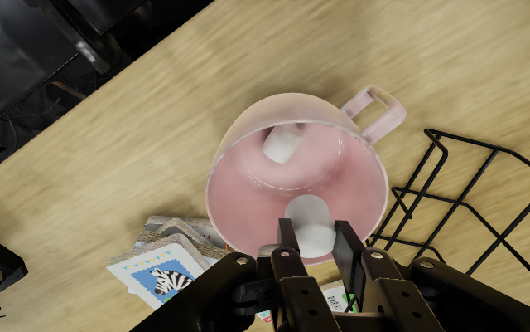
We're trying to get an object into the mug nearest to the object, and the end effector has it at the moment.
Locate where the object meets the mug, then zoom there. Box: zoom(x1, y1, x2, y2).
zoom(170, 12, 490, 332)
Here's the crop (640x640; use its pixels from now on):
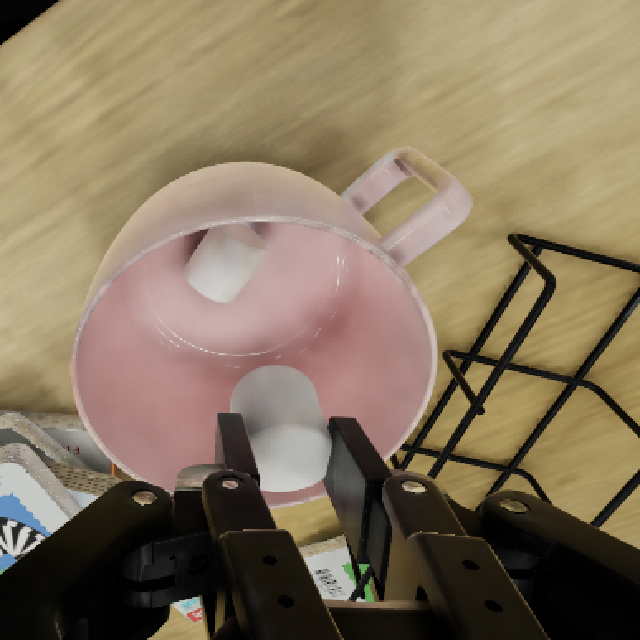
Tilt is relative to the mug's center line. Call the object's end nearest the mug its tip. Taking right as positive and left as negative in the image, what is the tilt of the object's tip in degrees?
-2°
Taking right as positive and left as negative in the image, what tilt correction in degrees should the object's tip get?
2°
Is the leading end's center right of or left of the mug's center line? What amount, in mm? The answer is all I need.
Right, 6 mm
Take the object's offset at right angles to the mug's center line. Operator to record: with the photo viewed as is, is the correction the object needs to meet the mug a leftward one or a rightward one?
Leftward
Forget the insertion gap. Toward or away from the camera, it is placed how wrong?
Too much toward the camera
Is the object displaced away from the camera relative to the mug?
No
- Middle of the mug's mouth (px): x=250, y=380
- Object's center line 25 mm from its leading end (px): x=283, y=451
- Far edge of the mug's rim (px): x=268, y=499
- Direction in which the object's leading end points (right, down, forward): [-0.02, -0.52, 0.86]
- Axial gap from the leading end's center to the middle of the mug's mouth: 15 mm
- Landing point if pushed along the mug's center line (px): x=266, y=367
